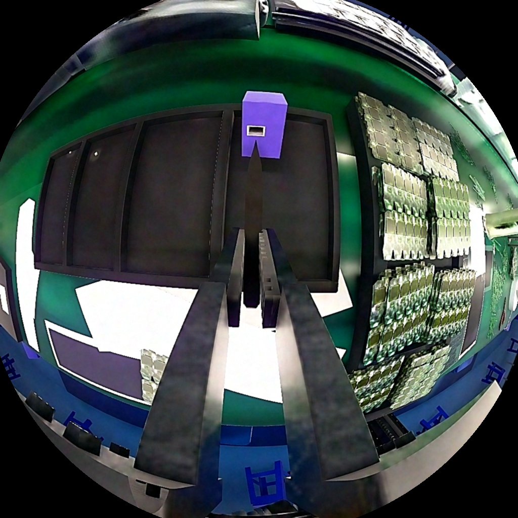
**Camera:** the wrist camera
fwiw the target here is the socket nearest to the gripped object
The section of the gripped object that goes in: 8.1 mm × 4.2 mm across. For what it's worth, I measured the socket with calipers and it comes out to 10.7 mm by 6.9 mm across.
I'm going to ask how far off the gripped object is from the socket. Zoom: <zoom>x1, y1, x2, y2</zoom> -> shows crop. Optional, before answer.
<zoom>220, 90, 320, 190</zoom>
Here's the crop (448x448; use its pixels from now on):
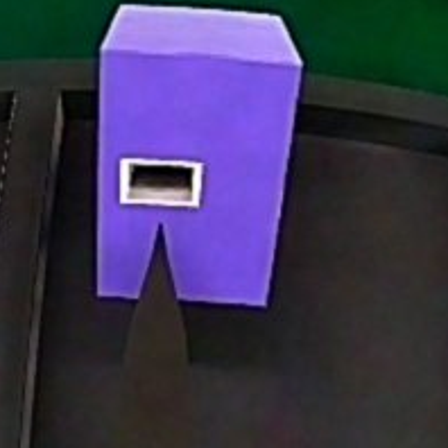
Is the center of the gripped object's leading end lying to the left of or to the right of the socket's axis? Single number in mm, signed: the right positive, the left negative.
0.7
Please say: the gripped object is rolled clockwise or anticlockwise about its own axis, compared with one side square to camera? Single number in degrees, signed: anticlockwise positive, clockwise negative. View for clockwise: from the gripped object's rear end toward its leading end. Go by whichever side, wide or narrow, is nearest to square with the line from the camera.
-1
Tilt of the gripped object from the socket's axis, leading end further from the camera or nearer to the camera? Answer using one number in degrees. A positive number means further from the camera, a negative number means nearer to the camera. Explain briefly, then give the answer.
Leading end at (160, 226)
50 mm back along its center line: (149, 417)
If it were straight, that would be at (147, 389)
The difference has a component of 28.4 px further from the camera
At about 6.12 px/mm, that's 28.4 / 6.12 = 4.6 mm
Its rear end leans asin(4.6 / 50) = 5° that way, so its leading end points nearer to the camera
So: -5
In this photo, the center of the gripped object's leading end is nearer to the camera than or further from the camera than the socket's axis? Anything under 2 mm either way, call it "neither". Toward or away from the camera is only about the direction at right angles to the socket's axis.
further
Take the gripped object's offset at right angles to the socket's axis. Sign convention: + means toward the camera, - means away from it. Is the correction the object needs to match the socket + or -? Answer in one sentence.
The correction is +.
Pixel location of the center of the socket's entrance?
(160, 182)
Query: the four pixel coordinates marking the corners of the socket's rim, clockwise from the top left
(128, 163), (194, 166), (191, 202), (127, 198)
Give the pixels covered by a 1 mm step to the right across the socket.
6.0
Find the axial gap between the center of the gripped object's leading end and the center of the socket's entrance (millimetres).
2.7 mm
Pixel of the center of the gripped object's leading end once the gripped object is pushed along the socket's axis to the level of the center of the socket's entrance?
(161, 220)
